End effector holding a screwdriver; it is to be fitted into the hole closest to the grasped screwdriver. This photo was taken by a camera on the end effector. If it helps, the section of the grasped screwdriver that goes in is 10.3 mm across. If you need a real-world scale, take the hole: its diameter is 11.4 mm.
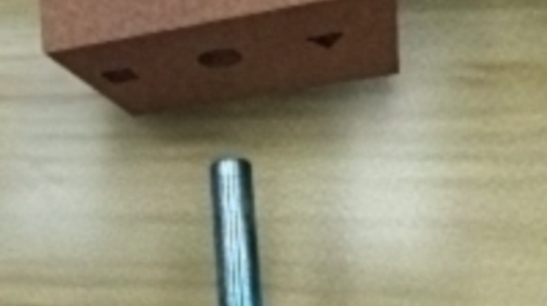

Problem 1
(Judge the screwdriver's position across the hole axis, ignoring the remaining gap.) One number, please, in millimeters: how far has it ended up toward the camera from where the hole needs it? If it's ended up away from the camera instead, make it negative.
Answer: +3.1 mm
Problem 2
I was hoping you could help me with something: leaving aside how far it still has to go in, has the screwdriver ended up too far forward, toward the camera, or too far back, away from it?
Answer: forward
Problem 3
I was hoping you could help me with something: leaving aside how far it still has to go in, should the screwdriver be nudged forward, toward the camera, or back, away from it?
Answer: back
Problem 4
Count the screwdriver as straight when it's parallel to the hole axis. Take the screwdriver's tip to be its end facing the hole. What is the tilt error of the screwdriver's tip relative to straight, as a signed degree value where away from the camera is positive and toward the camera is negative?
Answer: +5°
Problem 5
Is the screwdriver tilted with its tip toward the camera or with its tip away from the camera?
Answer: It's tilted 5° with its tip away from the camera.
